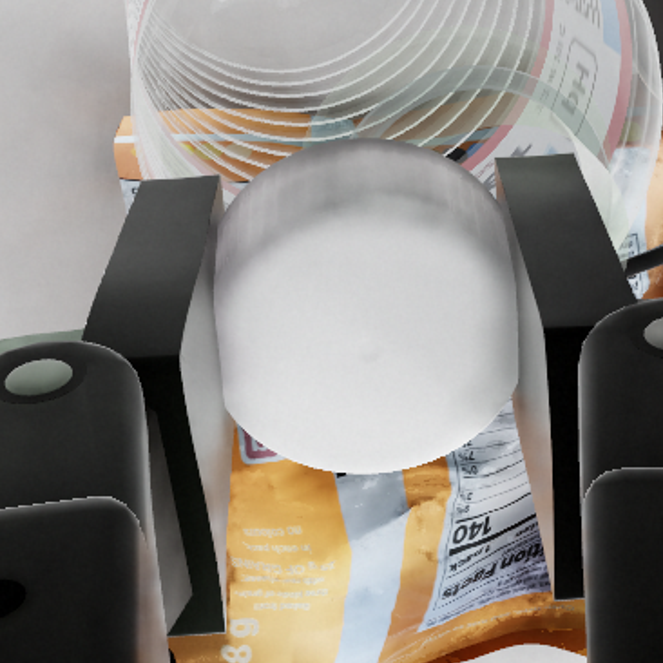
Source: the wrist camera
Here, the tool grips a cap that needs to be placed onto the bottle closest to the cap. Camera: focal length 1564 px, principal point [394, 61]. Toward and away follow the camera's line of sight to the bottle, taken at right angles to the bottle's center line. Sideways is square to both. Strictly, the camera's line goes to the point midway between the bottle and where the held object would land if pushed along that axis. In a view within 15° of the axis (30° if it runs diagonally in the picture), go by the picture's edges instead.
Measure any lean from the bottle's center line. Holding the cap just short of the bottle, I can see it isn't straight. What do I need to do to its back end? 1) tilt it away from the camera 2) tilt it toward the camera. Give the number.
2
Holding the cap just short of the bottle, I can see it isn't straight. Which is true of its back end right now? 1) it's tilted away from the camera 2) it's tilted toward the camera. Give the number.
1
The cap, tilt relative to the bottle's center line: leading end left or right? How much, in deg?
Right, 11°
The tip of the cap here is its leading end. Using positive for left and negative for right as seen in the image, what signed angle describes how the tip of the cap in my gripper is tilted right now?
-11°
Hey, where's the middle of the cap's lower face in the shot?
[363, 275]
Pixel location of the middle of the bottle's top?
[473, 209]
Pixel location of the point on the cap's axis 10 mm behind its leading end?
[367, 342]
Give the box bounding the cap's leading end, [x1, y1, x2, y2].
[208, 139, 517, 401]
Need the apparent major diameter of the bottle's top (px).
293 px
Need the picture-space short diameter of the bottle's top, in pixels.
261 px
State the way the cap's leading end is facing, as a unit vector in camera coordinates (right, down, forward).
[-0.05, -0.42, 0.90]
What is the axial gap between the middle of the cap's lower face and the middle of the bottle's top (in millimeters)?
12 mm
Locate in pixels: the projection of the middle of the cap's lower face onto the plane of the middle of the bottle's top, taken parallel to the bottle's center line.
[342, 226]
